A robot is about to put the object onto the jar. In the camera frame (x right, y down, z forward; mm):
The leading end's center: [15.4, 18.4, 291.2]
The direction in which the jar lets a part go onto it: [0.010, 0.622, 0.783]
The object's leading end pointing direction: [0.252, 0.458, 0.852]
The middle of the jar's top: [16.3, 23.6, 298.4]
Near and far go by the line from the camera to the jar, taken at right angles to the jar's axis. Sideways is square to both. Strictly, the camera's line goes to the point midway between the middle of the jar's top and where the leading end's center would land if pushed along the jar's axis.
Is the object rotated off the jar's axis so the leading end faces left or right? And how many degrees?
Right, 13 deg
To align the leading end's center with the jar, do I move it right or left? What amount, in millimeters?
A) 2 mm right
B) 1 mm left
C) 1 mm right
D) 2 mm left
C
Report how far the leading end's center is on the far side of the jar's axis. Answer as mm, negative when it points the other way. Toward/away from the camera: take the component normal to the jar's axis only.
0
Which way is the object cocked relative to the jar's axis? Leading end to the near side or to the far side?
Far side
